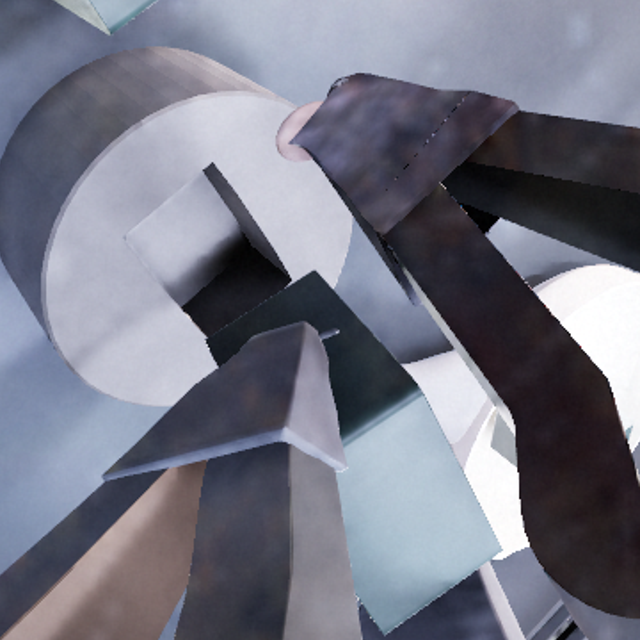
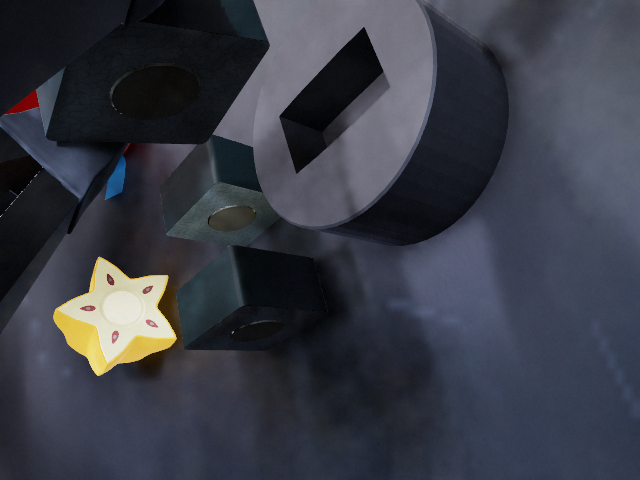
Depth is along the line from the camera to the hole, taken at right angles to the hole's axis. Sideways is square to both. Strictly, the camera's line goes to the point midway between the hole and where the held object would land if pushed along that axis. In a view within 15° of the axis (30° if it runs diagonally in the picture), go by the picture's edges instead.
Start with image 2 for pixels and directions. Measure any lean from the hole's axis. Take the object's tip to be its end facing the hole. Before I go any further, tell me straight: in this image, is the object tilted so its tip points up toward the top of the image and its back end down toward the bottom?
Yes
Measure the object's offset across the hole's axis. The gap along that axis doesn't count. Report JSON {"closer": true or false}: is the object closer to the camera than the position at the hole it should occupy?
{"closer": true}
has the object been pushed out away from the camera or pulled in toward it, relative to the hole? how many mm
pulled in toward the camera, 4.3 mm
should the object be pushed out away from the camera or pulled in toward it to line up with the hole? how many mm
pushed out away from the camera, 4.3 mm
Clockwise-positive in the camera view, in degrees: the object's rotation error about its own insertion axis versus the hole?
5°
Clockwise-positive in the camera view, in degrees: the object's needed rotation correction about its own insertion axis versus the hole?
-5°
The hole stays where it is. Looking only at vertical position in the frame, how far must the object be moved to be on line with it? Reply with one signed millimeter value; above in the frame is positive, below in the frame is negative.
+0.8 mm
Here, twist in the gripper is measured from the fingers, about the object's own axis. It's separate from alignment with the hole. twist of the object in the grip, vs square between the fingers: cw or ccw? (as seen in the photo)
cw
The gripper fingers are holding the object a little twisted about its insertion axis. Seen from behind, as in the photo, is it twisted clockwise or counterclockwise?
Clockwise
